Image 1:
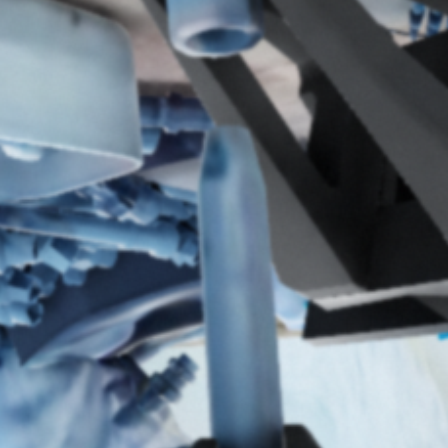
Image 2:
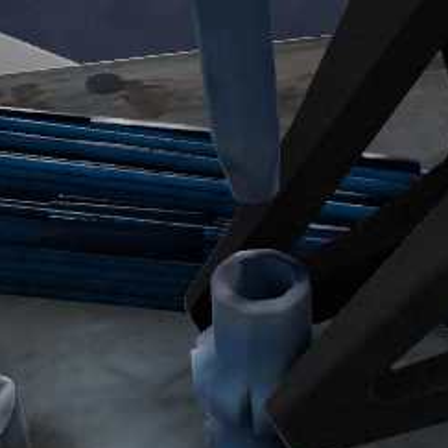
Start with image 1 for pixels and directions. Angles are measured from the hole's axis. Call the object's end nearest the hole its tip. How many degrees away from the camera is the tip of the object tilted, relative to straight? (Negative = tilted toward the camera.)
4°
